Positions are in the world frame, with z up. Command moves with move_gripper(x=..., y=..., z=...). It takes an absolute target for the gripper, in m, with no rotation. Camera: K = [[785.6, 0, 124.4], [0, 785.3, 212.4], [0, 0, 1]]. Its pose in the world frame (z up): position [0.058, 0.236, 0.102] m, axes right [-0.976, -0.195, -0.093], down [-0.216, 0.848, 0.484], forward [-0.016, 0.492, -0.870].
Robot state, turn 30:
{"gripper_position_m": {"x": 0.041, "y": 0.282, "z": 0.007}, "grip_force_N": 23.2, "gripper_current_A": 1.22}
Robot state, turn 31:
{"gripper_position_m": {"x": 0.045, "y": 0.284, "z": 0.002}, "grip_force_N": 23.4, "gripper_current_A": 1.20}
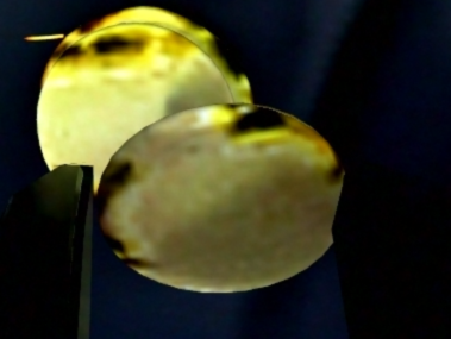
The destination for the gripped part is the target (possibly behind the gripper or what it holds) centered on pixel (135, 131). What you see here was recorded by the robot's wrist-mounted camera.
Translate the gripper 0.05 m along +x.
move_gripper(x=0.095, y=0.284, z=0.002)
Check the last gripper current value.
1.20 A
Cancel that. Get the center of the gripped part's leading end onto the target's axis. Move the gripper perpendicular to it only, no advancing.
move_gripper(x=0.059, y=0.288, z=0.002)
